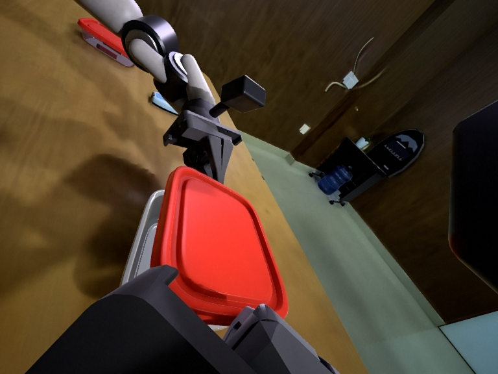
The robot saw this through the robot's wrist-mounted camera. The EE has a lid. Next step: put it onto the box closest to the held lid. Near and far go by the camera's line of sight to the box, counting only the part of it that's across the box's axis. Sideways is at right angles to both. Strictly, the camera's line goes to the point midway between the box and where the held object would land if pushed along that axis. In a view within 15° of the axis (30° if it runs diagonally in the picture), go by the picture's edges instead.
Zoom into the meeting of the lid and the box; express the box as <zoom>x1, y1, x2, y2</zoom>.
<zoom>50, 64, 360, 374</zoom>
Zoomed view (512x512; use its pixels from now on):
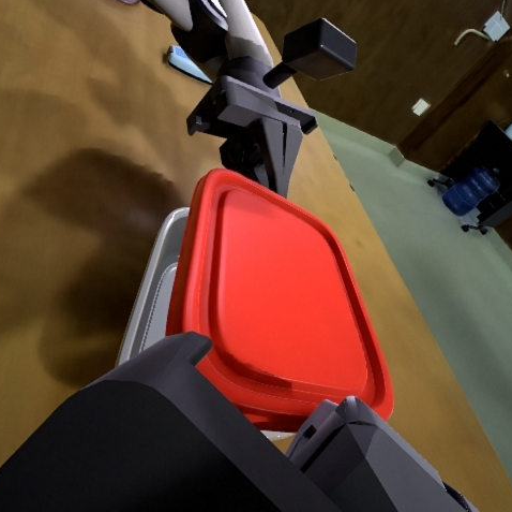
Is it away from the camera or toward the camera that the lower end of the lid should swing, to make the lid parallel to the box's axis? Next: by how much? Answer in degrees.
away, 11 degrees
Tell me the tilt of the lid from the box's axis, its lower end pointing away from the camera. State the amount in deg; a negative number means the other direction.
-11
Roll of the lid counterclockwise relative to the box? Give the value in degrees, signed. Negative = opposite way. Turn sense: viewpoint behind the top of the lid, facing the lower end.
-1
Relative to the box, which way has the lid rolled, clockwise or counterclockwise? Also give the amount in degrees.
clockwise, 1 degree
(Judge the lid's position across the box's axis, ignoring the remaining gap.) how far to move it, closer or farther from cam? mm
farther, 5.2 mm
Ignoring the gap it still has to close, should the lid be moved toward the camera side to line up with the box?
No
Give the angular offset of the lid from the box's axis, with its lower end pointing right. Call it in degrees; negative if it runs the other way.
0
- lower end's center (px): (283, 278)
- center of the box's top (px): (237, 303)
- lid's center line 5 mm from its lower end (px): (289, 273)
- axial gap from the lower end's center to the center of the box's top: 50.8 mm
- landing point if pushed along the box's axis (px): (243, 319)
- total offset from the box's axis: 11.5 mm
